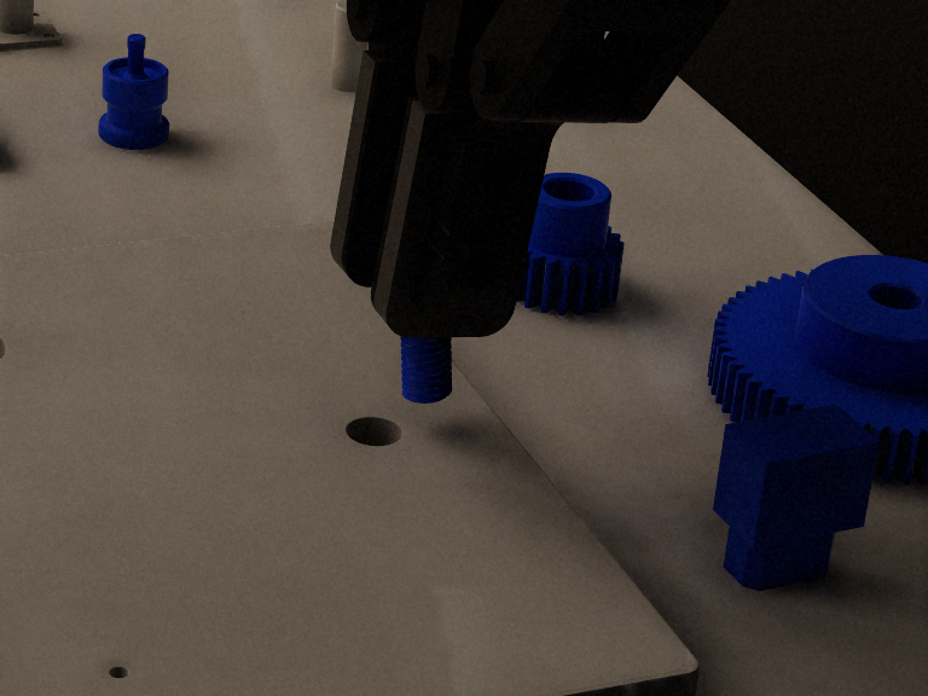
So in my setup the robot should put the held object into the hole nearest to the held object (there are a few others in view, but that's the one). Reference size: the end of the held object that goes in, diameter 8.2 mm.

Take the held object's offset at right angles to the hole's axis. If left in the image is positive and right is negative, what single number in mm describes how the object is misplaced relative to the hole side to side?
-8.0 mm
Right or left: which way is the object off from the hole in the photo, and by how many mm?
Right, 8.0 mm
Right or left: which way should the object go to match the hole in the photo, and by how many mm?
Left, 8.0 mm
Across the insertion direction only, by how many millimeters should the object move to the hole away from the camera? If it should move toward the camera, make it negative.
-3.6 mm
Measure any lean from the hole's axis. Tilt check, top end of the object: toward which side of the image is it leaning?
Left
